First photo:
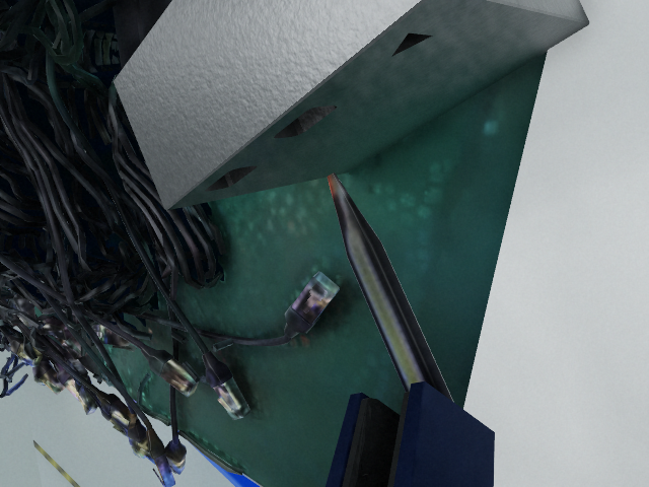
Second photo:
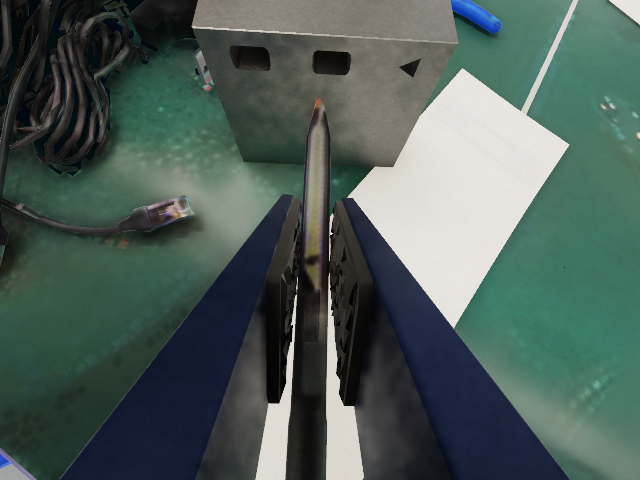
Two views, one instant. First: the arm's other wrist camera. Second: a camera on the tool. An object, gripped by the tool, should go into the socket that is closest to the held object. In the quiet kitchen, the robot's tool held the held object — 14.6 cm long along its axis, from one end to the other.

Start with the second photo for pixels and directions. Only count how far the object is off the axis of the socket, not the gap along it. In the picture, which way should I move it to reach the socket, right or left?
right

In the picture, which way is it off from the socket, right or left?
left

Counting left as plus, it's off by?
4 mm

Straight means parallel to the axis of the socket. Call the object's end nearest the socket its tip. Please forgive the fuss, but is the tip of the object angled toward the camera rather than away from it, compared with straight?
Yes

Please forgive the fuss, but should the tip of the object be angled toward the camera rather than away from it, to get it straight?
No

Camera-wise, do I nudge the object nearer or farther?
nearer

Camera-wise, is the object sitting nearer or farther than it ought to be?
farther
